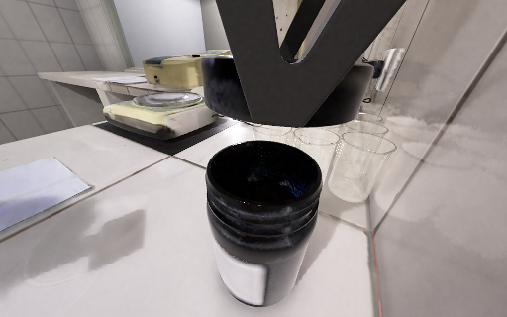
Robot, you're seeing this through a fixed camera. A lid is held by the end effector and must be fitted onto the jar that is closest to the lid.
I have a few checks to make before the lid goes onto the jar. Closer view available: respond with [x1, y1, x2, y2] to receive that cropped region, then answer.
[120, 40, 390, 310]
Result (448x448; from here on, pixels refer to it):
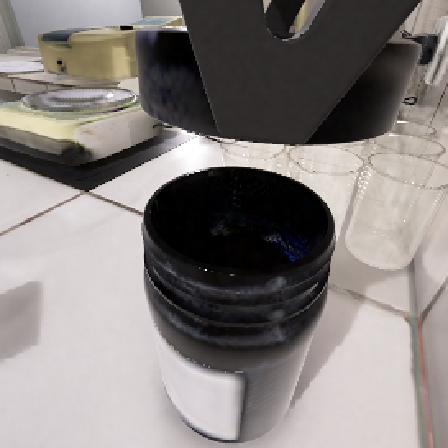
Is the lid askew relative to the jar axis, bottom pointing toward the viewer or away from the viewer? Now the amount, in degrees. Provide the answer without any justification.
0°
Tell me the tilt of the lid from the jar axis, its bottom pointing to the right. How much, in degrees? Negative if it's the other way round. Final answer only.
-2
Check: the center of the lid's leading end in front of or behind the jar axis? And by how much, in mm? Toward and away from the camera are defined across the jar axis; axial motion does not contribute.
behind, 7.7 mm
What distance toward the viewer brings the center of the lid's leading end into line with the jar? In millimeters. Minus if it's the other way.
7.7
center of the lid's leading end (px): x=261, y=105
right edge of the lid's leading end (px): x=382, y=113
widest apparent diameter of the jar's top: 194 px
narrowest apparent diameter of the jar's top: 109 px
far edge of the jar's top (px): x=242, y=165
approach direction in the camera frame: [-0.02, 0.85, 0.52]
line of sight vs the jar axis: 57°
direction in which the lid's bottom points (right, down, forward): [-0.04, 0.86, 0.52]
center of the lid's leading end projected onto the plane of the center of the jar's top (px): x=253, y=192
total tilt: 2°
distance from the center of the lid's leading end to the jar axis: 9.0 mm
